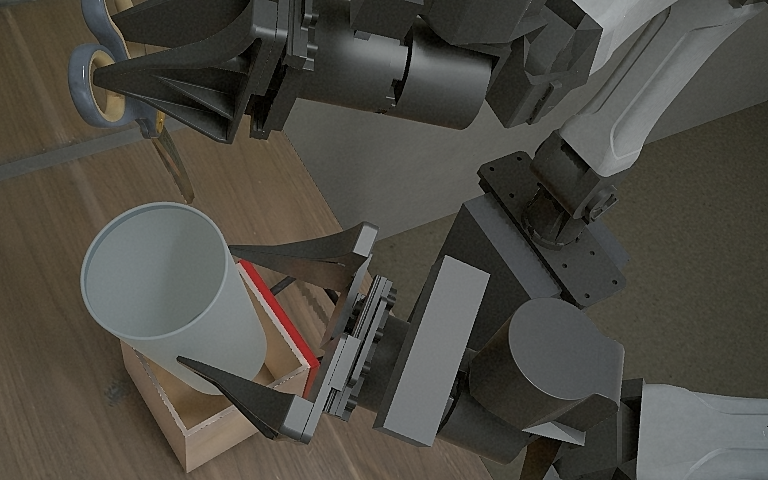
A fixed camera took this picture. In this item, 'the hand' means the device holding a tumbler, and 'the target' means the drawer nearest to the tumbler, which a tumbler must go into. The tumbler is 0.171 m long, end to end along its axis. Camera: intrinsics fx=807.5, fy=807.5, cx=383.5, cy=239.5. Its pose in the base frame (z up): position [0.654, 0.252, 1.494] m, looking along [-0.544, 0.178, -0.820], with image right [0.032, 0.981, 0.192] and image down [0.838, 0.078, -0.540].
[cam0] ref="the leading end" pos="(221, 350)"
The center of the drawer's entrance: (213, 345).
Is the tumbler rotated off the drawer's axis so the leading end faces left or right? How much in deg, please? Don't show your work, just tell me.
Right, 15 deg
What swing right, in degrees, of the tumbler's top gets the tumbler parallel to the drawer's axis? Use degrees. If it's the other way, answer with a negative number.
15
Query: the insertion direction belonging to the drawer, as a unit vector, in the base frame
[0.00, 0.00, -1.00]
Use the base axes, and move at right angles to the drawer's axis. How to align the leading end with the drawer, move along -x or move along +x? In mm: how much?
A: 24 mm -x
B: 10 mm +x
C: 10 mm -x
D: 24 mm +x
C
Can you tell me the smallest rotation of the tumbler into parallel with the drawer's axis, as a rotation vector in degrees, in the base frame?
[-14, -9, 0]
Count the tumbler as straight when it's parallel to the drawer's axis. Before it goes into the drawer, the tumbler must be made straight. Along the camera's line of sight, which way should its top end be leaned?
Away from the camera
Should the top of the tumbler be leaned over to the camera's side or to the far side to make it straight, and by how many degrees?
To the far side, 8 degrees.
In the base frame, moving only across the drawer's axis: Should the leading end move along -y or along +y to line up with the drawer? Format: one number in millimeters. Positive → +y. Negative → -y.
-7
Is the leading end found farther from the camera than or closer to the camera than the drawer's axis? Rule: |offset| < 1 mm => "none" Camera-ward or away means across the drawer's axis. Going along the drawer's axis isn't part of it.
Closer
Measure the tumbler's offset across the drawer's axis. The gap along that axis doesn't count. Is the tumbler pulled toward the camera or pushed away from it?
pulled
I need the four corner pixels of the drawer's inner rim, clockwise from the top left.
(123, 323), (237, 269), (302, 365), (187, 430)
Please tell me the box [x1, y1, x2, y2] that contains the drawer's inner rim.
[123, 269, 302, 430]
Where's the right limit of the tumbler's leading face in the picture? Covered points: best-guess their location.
(267, 347)
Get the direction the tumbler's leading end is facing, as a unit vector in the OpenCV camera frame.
[0.05, 0.41, 0.91]
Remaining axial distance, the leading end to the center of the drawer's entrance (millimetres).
12 mm
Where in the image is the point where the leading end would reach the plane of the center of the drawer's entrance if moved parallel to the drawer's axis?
(221, 356)
